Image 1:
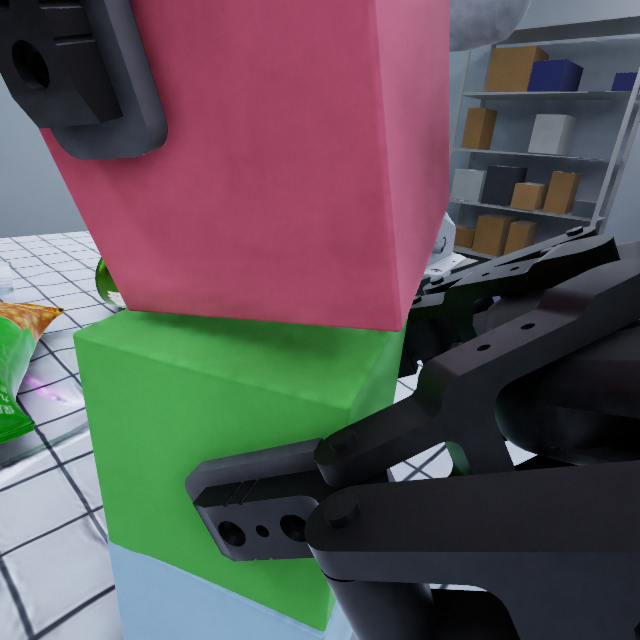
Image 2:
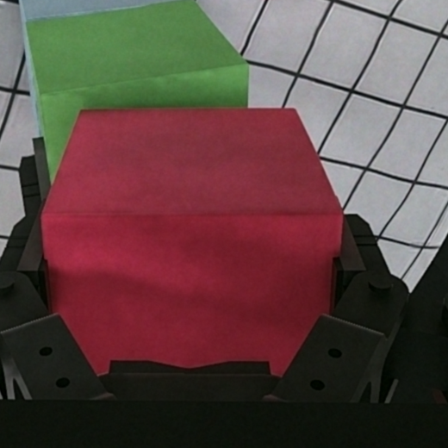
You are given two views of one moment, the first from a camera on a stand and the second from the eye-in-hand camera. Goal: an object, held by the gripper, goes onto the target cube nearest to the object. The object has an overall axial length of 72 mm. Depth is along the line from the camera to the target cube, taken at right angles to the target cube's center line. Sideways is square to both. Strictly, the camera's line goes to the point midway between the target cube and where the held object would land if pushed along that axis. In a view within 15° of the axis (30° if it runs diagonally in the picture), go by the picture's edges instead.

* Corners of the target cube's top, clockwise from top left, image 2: [38, 94], [251, 63], [247, 225], [62, 260]
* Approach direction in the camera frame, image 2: [-0.22, -0.46, 0.86]
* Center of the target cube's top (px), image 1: [270, 310]
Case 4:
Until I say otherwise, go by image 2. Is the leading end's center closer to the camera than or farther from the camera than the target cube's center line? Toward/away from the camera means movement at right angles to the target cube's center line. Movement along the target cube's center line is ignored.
Farther
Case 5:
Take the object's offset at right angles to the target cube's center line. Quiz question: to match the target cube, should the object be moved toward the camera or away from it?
Toward it
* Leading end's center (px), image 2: [188, 204]
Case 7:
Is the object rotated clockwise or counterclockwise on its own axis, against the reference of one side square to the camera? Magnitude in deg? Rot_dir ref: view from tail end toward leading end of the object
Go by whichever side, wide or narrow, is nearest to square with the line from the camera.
0 degrees
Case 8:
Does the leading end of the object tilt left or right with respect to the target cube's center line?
Right
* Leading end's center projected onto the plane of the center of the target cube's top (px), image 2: [175, 177]
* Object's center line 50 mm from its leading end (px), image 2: [188, 289]
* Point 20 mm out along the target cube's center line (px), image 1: [271, 241]
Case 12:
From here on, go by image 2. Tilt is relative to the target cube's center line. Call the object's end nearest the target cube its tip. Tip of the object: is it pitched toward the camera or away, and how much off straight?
Away, 14°
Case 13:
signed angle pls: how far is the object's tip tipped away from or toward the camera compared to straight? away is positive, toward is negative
+14°
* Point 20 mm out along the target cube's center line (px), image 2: [166, 198]
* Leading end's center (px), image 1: [305, 251]
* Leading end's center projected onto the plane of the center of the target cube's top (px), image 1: [302, 305]
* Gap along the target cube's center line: 16.4 mm
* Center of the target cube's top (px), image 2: [152, 166]
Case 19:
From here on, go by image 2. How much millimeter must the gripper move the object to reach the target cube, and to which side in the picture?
5.9 mm to the left
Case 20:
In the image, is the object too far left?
No
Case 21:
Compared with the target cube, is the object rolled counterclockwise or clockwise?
Clockwise
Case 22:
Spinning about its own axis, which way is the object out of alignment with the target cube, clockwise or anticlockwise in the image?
It's out clockwise.
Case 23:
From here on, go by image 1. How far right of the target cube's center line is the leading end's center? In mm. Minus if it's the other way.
+9.5
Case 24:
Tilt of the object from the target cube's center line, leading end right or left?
Right
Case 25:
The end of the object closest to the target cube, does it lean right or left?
It leans right.
